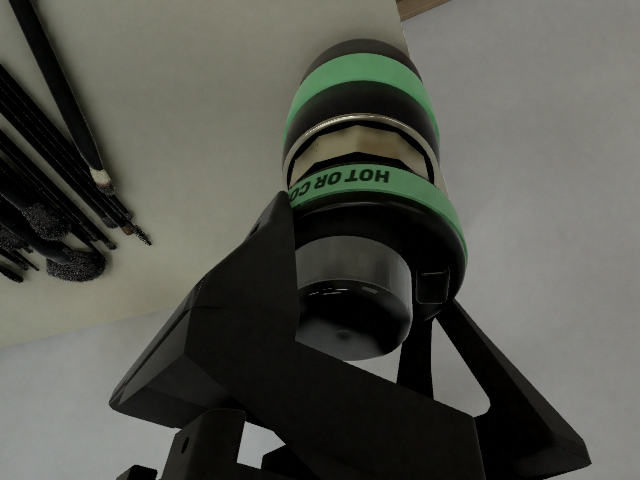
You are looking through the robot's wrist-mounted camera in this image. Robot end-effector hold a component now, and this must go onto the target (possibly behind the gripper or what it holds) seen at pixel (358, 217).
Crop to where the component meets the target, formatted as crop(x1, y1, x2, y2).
crop(290, 50, 590, 350)
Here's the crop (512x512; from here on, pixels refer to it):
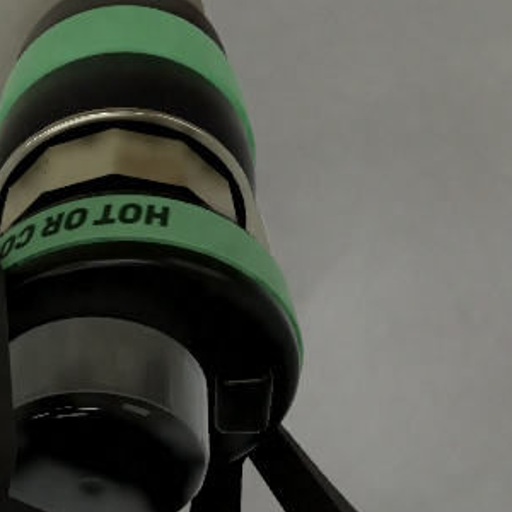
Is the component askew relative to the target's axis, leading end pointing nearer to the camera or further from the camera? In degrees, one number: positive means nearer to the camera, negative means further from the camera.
0
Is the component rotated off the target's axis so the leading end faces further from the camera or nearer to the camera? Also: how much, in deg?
0 degrees
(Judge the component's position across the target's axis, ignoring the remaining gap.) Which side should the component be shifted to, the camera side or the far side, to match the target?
The far side, 3.5 mm.
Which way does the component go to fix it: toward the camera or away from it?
Away from the camera, 3.5 mm.
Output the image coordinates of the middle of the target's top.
x=117, y=285
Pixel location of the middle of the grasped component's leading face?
x=123, y=317
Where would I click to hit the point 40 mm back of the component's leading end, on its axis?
x=121, y=458
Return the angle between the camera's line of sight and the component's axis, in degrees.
44 degrees
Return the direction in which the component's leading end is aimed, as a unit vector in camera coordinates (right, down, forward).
[0.08, -0.70, 0.71]
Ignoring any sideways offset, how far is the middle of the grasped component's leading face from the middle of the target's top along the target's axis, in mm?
15.8 mm
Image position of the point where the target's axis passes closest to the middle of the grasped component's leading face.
x=116, y=328
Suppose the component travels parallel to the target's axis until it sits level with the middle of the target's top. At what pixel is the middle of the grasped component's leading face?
x=123, y=274
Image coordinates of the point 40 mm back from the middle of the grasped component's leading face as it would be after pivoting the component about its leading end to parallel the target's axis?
x=123, y=458
